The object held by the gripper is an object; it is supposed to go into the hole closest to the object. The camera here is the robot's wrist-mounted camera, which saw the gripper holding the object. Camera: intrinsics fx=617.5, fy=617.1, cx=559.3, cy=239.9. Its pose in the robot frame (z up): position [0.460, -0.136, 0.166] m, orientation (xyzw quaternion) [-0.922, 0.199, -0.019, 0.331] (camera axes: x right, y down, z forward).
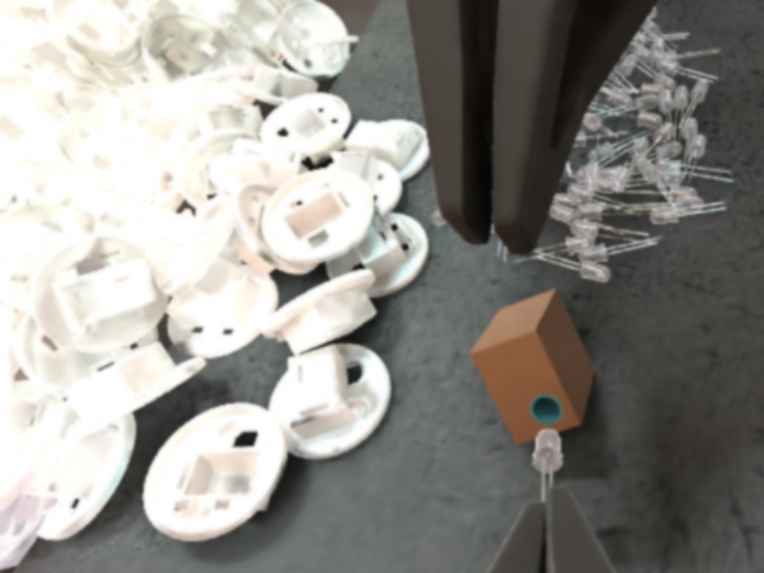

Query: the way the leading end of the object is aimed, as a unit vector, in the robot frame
[0.26, 0.77, -0.58]
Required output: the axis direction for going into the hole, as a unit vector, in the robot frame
[0.41, 0.69, -0.60]
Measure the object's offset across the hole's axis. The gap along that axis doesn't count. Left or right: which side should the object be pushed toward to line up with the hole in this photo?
left
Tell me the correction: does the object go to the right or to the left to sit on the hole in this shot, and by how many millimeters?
To the left, 2.2 millimeters
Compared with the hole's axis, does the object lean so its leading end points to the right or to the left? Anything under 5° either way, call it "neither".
Left
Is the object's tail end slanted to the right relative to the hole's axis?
Yes
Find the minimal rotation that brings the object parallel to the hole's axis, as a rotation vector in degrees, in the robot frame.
[-3, -5, -8]
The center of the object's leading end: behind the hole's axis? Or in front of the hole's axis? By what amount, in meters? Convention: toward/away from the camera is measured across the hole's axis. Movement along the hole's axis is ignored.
0.0040 m in front
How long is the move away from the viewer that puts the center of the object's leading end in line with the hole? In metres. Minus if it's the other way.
0.0040
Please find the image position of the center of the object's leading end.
(548, 434)
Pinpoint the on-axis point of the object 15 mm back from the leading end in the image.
(546, 483)
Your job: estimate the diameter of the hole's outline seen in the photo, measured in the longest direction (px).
28
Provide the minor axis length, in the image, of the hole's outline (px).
24
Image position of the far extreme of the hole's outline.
(542, 421)
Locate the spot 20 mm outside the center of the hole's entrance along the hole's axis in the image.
(526, 463)
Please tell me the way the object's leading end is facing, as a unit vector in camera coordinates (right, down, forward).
[0.01, -0.28, 0.96]
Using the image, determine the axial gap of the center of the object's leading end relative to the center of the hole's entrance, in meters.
0.0145
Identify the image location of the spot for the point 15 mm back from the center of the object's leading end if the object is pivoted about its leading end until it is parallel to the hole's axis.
(532, 481)
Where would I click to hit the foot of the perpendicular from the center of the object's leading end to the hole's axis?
(532, 446)
